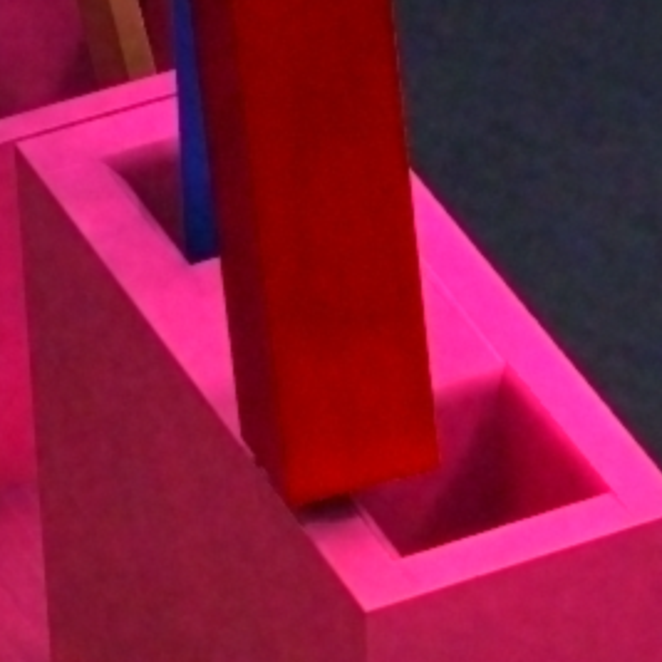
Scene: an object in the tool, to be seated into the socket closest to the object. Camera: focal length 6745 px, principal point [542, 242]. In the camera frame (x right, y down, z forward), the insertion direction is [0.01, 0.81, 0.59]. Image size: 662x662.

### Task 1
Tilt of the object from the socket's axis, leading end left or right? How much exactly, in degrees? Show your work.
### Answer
Leading end at [340, 453]
30 mm back along its center line: [308, 171]
If it were straight, that would be at [330, 196]
The difference has a component of 21.8 px left
At about 10.88 px/mm, that's 21.8 / 10.88 = 2.0 mm
Its top leans asin(2.0 / 30) = 4° that way, so its leading end points right
Answer: right, 4°
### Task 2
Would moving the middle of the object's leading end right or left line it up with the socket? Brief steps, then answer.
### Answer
Leading end at [340, 453], socket at [450, 458]
Gap along the axis ≈ 3.1 mm
Pushed straight in, it lands at [341, 479]
Its miss has a component of 109.9 px left
Scale that way ≈ 10.56 px/mm
Offset = 109.9 / 10.56 = 10.4 mm
Answer: right
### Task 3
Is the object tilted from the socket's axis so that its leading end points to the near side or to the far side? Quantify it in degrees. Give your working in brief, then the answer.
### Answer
Leading end at [340, 453]
30 mm back along its center line: [308, 171]
If it were straight, that would be at [330, 196]
The difference has a component of 28.6 px to the far side
At about 6.36 px/mm, that's 28.6 / 6.36 = 4.5 mm
Its top leans asin(4.5 / 30) = 9° that way, so its leading end points to the near side
Answer: near side, 9°
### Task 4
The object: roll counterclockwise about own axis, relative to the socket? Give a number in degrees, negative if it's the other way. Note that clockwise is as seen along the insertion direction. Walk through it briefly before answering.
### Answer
Across its leading end, its midline runs from [265, 473] to [415, 434]
Matched to the socket, that would run from [268, 476] to [412, 431]
So it's rolled about 5° clockwise
Answer: -5
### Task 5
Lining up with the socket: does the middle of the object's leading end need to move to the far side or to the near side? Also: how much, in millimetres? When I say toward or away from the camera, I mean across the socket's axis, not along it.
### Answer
far side, 2.7 mm
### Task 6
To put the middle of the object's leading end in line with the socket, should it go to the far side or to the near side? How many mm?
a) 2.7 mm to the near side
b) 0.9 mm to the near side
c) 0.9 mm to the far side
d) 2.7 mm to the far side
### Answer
d
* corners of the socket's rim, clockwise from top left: [297, 427], [503, 364], [605, 489], [395, 556]
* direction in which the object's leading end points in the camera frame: [0.08, 0.88, 0.47]
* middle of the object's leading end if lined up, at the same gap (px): [450, 432]
